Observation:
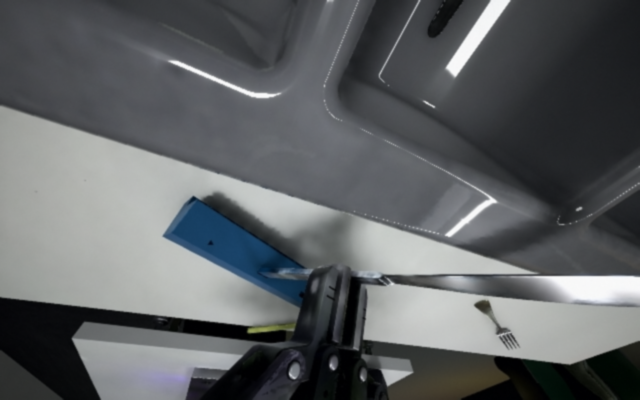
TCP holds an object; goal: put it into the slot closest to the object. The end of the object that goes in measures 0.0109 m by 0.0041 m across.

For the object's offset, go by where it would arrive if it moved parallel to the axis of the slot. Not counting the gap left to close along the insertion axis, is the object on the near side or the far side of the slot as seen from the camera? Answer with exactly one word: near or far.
near
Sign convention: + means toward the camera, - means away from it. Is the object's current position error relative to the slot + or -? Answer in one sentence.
The error is +.
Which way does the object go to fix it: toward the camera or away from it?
Away from the camera, 2 mm.
